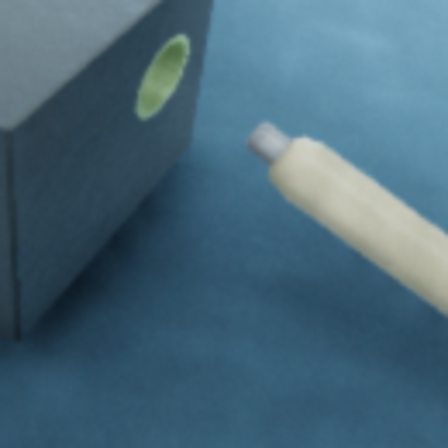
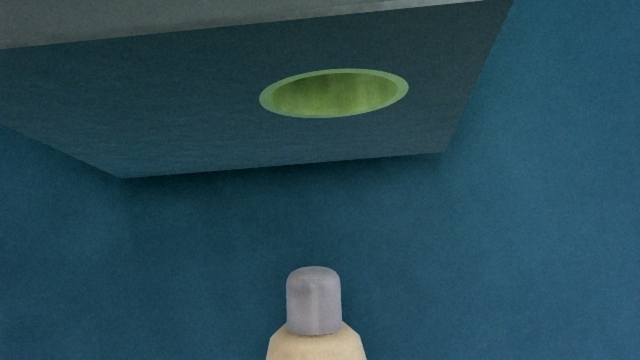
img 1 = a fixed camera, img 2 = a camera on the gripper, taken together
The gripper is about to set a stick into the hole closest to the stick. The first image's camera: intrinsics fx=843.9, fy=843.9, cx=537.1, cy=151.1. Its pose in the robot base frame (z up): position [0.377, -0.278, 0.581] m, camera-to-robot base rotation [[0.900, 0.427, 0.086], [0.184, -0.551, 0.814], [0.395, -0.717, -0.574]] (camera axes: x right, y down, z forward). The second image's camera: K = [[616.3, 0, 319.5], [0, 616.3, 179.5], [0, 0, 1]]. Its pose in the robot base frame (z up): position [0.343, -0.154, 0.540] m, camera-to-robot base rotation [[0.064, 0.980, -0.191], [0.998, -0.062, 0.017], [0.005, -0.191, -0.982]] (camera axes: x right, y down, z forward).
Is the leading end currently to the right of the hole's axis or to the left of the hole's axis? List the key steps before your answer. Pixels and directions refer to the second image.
Leading end at [312, 269], hole at [333, 96]
Gap along the axis ≈ 20.5 mm
Pushed straight in, it lands at [302, 97]
Its miss has a component of 31.3 px to the left
Scale that way ≈ 8.29 px/mm
Offset = 31.3 / 8.29 = 3.8 mm
Answer: left

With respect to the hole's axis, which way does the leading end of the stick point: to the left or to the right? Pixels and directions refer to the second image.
right

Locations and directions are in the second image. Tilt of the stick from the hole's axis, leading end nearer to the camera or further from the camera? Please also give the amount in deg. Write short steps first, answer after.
If it were straight, the stick would be seen about 87° from end-on
It's seen about 102° from end-on
Its tail end leans 102 - 87 = 15° further from the camera, so its leading end points nearer to the camera
Answer: 15° nearer
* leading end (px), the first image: [252, 132]
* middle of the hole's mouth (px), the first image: [163, 76]
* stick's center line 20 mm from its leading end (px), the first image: [337, 194]
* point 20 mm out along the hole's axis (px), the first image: [259, 121]
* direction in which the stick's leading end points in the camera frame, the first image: [-0.77, -0.61, -0.20]
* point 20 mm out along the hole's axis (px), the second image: [345, 262]
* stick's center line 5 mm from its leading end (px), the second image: [314, 312]
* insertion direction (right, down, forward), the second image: [-0.06, -0.98, 0.19]
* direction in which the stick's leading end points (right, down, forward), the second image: [-0.03, -1.00, -0.06]
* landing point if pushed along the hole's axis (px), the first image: [152, 86]

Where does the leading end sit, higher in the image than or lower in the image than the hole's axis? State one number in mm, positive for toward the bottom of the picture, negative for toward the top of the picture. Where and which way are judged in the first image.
2.4

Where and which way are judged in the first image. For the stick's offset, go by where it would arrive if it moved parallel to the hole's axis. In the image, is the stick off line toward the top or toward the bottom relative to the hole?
Toward the bottom
